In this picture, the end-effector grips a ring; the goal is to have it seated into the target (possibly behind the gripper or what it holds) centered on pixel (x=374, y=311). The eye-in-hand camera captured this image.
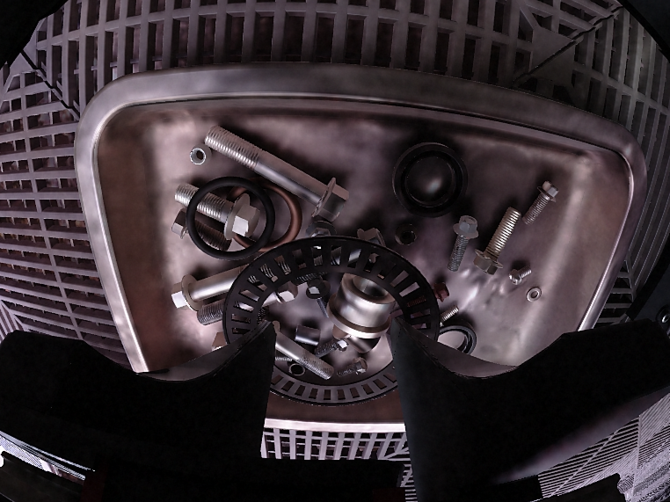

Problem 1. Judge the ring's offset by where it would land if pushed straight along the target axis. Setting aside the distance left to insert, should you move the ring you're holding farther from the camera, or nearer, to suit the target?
Nearer
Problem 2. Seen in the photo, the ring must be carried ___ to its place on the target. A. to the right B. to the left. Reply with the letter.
A
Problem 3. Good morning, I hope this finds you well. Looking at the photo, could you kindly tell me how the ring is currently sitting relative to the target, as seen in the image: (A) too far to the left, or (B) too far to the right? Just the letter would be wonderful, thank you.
A
